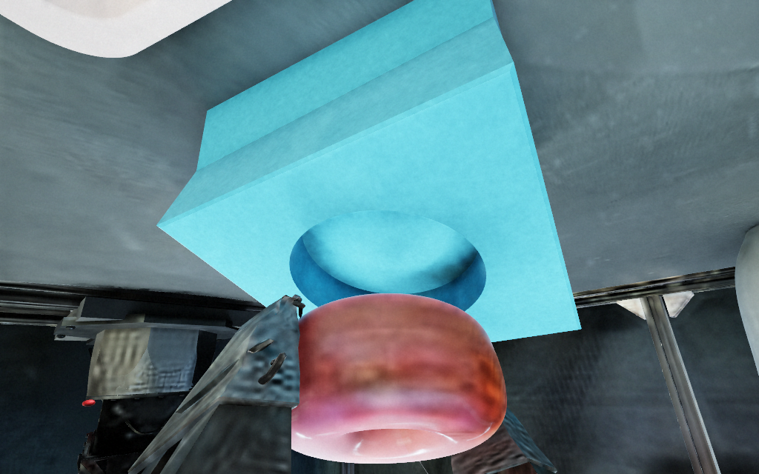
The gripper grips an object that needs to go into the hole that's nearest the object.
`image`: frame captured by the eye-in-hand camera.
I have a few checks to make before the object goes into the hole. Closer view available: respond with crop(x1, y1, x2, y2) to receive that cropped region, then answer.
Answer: crop(170, 130, 510, 470)
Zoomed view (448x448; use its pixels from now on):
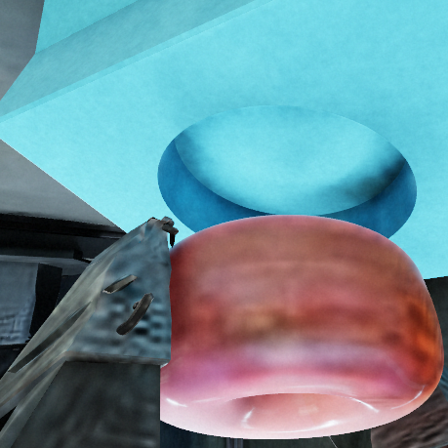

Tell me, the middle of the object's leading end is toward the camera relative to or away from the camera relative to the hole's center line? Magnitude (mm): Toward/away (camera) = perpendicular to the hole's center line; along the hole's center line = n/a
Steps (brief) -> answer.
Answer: Leading end at (281, 275), hole at (284, 199)
Gap along the axis ≈ 20.0 mm
Pushed straight in, it lands at (287, 199)
Its miss has a component of 0.1 px toward the camera
Scale that way ≈ 2.39 px/mm
Offset = 0.1 / 2.39 = 0.0 mm
Final answer: 0.0 mm

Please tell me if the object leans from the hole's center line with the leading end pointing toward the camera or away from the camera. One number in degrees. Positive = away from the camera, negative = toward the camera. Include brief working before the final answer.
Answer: If it were straight, the object would be seen about 64° from end-on
It's seen about 64° from end-on
Its tail end leans 64 - 64 = 0°
Final answer: 0

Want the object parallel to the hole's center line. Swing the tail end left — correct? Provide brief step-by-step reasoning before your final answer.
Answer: Leading end at (281, 275)
20 mm back along its center line: (284, 375)
If it were straight, that would be at (272, 375)
The difference has a component of 12.0 px right
At about 5.39 px/mm, that's 12.0 / 5.39 = 2.2 mm
Its tail end leans asin(2.2 / 20) = 6° that way, so its leading end points left
Final answer: yes
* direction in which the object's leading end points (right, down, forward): [-0.02, -0.74, 0.68]
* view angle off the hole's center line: 55 degrees
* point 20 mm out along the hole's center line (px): (277, 275)
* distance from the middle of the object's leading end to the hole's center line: 0.8 mm
